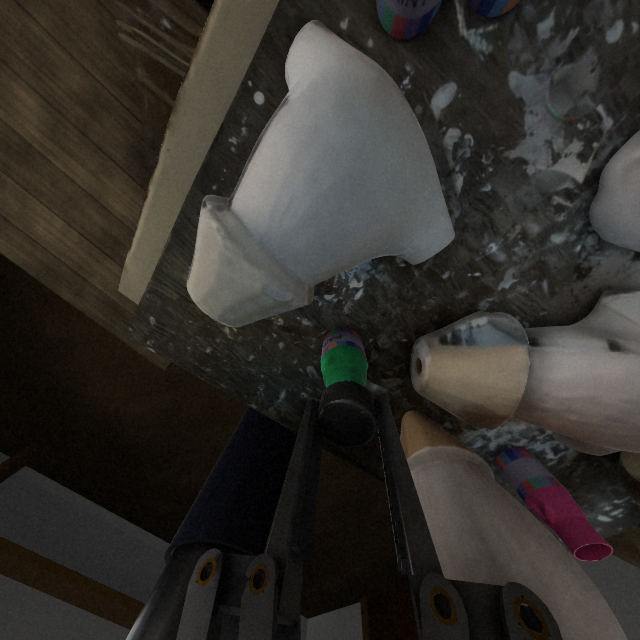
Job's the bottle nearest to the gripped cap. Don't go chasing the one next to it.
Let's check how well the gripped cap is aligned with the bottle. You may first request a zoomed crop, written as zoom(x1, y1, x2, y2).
zoom(300, 350, 400, 450)
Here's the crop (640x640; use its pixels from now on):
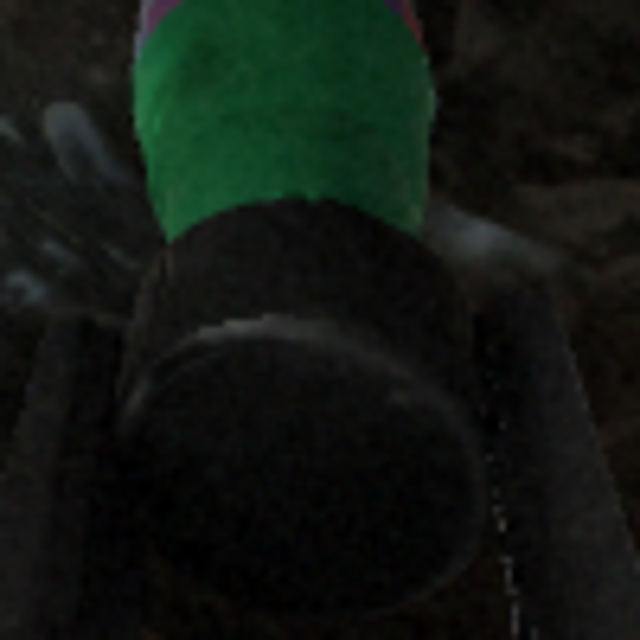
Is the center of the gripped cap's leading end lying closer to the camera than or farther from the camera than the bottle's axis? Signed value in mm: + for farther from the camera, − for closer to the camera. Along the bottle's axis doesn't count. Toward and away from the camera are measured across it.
2.2
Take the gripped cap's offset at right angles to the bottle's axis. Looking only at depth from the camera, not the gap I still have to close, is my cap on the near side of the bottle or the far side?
It's on the far side.
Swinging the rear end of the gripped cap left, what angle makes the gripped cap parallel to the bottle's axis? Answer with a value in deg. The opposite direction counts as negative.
-5.2
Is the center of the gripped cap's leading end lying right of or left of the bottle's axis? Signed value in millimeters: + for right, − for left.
0.6
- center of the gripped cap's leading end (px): [304, 343]
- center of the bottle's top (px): [296, 307]
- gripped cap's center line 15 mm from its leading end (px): [298, 461]
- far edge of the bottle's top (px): [304, 414]
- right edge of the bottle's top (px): [434, 303]
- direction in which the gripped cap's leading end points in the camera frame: [0.17, -0.32, 0.93]
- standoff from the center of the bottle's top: 2.6 mm
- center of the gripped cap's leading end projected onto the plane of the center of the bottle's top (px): [302, 324]
